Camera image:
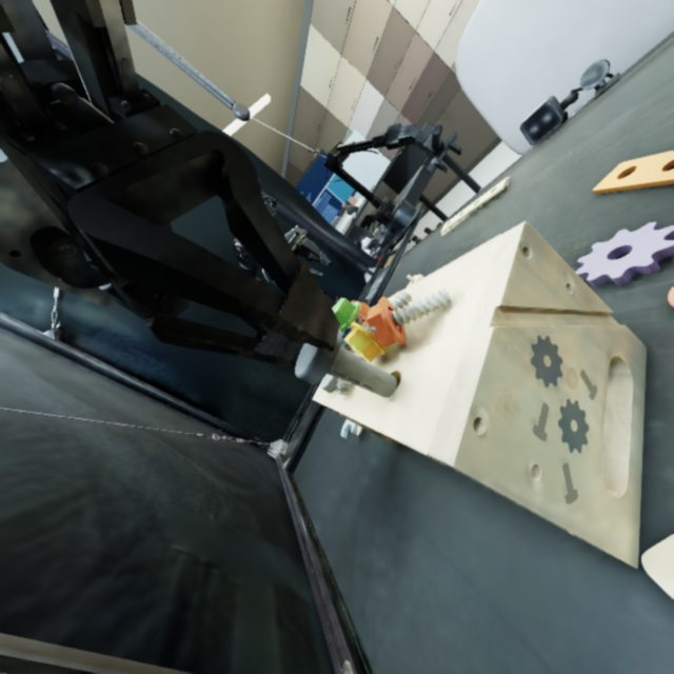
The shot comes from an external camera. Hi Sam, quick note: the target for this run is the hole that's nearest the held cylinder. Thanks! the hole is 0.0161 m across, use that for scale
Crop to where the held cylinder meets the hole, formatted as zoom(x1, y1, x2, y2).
zoom(320, 320, 440, 440)
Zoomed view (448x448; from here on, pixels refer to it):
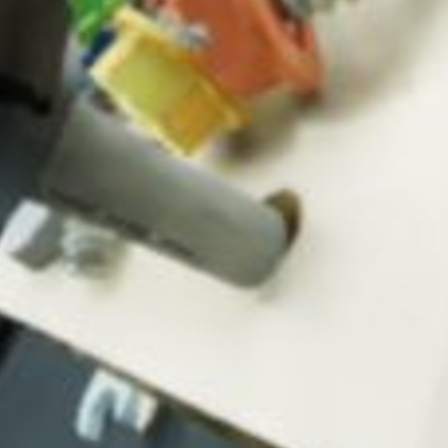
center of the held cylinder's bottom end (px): (256, 248)
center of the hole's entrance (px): (266, 232)
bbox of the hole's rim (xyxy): [234, 189, 301, 277]
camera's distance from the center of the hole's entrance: 14.2 cm
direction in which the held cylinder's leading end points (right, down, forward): [0.83, 0.44, 0.33]
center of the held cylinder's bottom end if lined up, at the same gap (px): (258, 227)
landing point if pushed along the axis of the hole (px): (264, 253)
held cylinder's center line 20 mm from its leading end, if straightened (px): (157, 187)

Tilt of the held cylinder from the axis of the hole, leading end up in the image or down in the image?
up

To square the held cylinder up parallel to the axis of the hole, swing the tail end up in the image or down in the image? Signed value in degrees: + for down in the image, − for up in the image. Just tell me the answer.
-5

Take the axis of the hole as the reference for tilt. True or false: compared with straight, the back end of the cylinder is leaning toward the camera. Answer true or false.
true

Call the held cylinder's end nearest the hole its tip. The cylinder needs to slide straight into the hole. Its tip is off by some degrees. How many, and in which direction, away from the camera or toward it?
7 degrees, away from the camera.

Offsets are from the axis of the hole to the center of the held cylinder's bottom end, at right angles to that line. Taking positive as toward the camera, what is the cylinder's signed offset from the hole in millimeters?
+2.7 mm

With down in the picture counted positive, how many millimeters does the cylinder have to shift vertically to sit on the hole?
-3.1 mm

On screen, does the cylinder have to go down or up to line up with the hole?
Up
